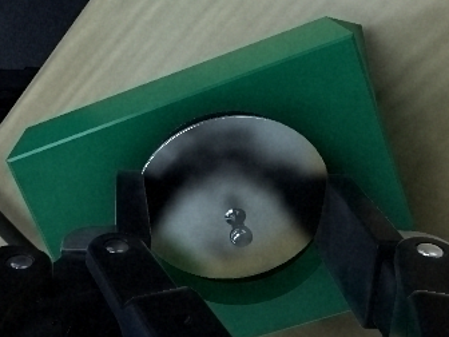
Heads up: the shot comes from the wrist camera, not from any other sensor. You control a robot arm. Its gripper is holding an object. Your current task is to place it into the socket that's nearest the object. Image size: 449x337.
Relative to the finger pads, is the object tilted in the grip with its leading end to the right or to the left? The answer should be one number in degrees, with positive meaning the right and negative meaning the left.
0

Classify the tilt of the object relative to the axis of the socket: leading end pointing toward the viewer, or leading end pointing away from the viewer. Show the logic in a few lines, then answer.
Leading end at (226, 186)
20 mm back along its center line: (239, 231)
If it were straight, that would be at (234, 219)
The difference has a component of 14.3 px away from the viewer
At about 3.77 px/mm, that's 14.3 / 3.77 = 3.8 mm
Its tail end leans asin(3.8 / 20) = 11° that way, so its leading end points toward the viewer
Answer: Toward

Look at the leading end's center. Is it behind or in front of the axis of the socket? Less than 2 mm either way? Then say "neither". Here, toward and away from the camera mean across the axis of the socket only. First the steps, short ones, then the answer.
Leading end at (226, 186), socket at (237, 221)
Gap along the axis ≈ 4.8 mm
Pushed straight in, it lands at (225, 179)
Its miss has a component of 43.5 px toward the viewer
Scale that way ≈ 3.29 px/mm
Offset = 43.5 / 3.29 = 13.2 mm
Answer: In front

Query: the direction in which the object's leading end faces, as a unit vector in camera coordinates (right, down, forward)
[0.01, -0.44, 0.90]
